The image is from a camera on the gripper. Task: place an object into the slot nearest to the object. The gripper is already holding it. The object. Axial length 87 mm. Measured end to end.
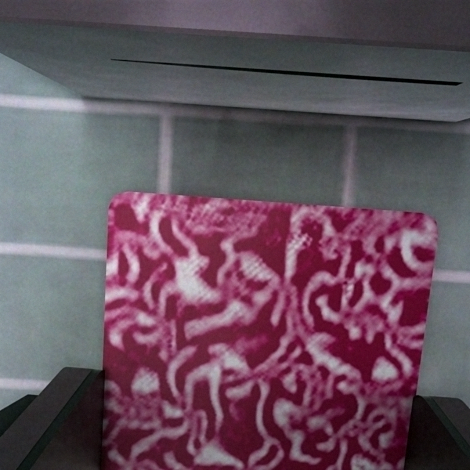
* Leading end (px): (273, 201)
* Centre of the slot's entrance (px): (285, 72)
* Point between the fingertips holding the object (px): (255, 436)
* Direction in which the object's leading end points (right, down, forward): [0.07, -0.99, -0.11]
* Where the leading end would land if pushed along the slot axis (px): (284, 69)
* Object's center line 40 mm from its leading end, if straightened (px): (255, 418)
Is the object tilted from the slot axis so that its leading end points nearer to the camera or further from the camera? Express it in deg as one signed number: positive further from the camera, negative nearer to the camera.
+2
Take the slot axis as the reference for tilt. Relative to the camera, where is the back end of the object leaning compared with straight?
Toward the camera
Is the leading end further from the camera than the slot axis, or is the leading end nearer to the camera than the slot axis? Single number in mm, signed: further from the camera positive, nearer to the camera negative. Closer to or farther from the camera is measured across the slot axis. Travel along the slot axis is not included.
-1.7
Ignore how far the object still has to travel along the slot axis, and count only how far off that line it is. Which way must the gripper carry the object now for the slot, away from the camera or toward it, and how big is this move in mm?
Away from the camera, 1.7 mm.
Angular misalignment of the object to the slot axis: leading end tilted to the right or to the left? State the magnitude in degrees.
0°
